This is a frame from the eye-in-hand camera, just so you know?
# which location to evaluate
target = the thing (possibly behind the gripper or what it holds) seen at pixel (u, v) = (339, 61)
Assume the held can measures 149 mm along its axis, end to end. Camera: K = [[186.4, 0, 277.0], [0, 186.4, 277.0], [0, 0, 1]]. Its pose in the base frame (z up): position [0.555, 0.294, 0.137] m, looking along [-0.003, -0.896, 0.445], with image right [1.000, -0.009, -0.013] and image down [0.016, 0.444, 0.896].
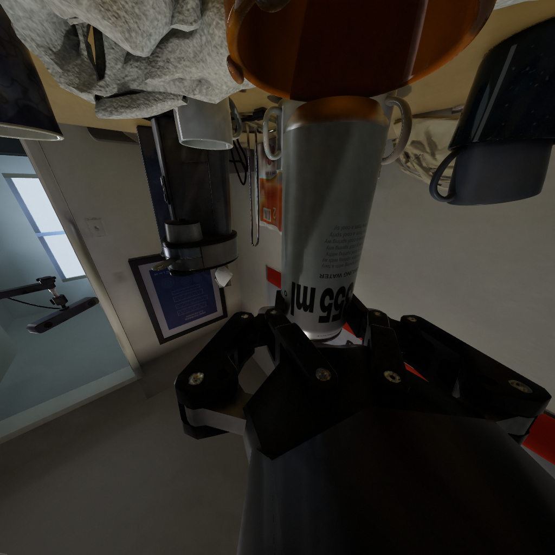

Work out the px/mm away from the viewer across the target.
1.5
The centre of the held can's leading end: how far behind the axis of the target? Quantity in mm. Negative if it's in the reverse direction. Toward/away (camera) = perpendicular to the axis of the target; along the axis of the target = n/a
31.4
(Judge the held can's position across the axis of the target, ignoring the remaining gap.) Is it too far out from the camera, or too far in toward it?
Too far out from the camera, 31.4 mm.
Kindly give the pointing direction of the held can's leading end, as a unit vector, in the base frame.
[-0.01, 0.01, -1.00]
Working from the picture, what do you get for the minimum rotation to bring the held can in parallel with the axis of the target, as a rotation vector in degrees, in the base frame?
[0, -1, 0]
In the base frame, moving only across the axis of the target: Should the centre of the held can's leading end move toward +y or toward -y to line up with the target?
+y
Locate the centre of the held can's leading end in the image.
(334, 111)
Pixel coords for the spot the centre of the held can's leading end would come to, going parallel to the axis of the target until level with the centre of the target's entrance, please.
(336, 94)
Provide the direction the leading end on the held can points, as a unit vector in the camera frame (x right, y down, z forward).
[0.00, -0.89, -0.45]
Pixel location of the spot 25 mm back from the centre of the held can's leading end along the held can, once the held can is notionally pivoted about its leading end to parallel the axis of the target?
(328, 163)
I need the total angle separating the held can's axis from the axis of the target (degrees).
0.8
